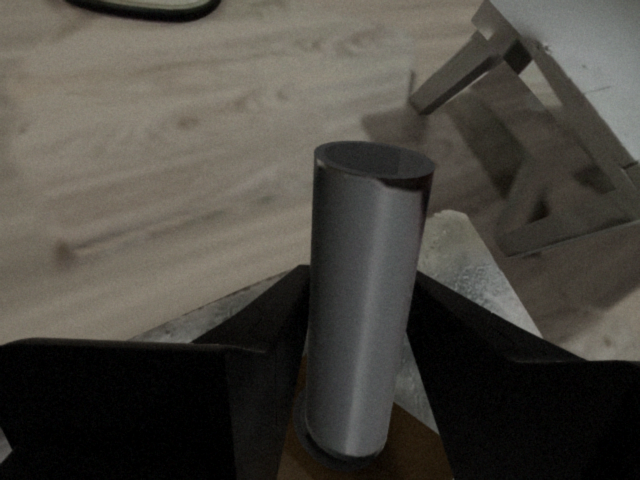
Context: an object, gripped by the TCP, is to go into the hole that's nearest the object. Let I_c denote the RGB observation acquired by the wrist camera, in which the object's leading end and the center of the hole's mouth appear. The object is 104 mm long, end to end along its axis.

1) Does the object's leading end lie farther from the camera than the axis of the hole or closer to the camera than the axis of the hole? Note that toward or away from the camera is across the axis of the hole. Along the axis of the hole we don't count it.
Closer

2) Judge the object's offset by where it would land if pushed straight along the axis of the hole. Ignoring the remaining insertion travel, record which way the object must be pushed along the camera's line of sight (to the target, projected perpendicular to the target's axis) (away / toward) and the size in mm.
Away, 5.4 mm

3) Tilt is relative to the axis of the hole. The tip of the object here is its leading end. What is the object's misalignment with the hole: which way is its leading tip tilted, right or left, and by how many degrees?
Left, 2 degrees

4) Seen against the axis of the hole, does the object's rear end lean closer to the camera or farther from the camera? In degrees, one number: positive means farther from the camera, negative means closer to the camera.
11

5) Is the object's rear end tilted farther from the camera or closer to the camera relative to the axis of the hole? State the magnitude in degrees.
Farther, 11°

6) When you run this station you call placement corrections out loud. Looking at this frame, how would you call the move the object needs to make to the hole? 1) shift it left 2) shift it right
1
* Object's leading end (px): [344, 423]
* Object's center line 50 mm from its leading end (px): [355, 317]
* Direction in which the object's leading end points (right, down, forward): [-0.04, 0.92, 0.39]
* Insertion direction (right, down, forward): [0.02, 0.83, 0.55]
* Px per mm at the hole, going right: 2.4
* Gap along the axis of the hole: 7.7 mm
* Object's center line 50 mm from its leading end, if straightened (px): [348, 337]
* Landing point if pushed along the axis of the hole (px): [344, 433]
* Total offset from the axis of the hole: 6.2 mm
